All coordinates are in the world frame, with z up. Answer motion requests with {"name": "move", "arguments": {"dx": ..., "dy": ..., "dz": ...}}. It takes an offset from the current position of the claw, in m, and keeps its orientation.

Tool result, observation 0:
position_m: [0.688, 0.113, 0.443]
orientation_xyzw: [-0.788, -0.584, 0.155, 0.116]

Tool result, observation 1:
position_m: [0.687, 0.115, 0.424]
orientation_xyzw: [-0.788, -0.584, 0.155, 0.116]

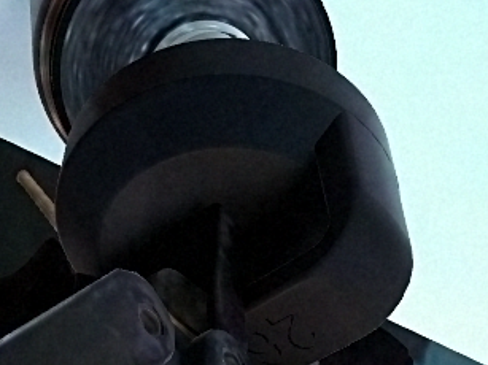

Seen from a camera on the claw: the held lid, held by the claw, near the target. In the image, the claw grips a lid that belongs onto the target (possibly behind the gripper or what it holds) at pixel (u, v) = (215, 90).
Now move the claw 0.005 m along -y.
{"name": "move", "arguments": {"dx": 0.000, "dy": -0.005, "dz": 0.000}}

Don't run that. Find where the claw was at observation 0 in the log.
[0.688, 0.113, 0.443]

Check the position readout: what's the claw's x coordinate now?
0.687 m
